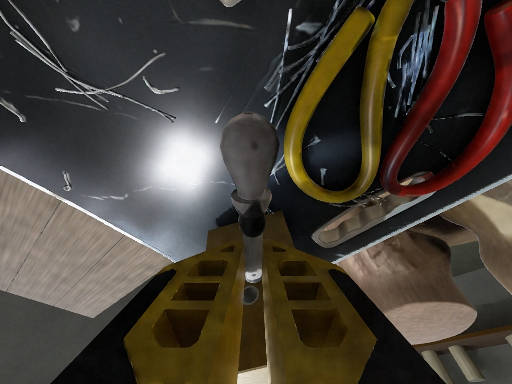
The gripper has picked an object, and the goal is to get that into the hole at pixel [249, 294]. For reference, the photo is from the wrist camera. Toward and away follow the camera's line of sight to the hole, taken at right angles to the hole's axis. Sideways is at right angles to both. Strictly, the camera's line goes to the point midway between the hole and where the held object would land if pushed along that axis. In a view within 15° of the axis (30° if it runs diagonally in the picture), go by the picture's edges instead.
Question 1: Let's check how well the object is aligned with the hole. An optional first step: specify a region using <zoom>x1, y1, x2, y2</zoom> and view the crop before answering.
<zoom>210, 230, 310, 330</zoom>
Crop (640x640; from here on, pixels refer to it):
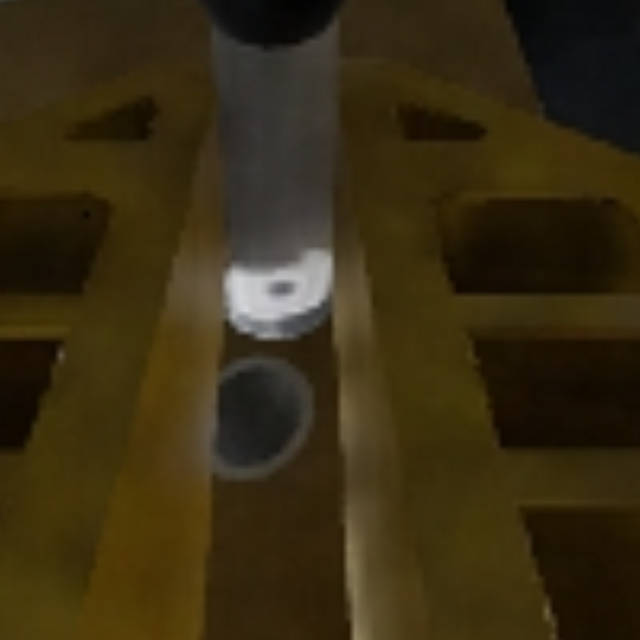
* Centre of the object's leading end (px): (281, 316)
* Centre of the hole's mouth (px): (251, 415)
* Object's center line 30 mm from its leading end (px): (277, 81)
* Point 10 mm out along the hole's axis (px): (219, 361)
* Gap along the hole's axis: 18.3 mm
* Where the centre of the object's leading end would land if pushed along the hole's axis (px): (334, 421)
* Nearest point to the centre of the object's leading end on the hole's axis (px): (191, 312)

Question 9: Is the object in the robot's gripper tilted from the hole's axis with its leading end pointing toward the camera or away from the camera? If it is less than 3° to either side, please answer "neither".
Away

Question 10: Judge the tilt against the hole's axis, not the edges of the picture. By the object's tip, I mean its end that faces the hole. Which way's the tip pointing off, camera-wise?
Away from the camera.

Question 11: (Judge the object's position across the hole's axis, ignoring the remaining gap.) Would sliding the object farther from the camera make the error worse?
No

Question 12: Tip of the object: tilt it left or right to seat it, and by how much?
Right by 13°

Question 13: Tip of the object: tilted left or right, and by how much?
Left by 13°
